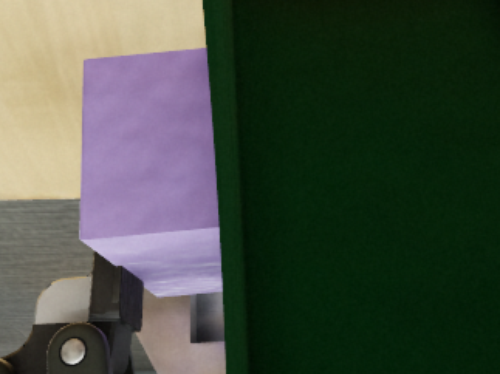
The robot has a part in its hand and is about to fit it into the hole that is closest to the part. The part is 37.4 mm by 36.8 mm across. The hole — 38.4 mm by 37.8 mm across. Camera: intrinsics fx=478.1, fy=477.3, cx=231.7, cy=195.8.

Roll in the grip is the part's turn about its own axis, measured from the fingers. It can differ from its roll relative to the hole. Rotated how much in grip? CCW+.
+3.0°

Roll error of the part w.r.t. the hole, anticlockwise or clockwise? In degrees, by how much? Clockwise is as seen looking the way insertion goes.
anticlockwise, 1.8 degrees

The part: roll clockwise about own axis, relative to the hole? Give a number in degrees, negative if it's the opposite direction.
-1.8

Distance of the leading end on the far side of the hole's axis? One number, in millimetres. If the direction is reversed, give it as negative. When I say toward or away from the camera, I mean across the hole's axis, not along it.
15.2

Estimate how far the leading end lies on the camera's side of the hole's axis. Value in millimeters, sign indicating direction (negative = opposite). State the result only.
-15.2

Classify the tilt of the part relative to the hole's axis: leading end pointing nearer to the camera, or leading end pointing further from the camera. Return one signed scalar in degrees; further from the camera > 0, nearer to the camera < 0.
13.4

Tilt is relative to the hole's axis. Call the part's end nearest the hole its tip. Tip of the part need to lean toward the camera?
Yes

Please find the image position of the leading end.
x=209, y=235

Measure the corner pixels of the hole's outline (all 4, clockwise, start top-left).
x=190, y=234, x=297, y=226, x=312, y=335, x=189, y=343

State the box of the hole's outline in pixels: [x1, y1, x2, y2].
[189, 226, 312, 343]

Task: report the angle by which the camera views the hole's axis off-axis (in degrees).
22.7 degrees

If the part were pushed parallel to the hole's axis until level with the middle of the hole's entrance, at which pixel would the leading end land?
x=212, y=246

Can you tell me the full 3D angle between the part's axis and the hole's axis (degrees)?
13.4 degrees
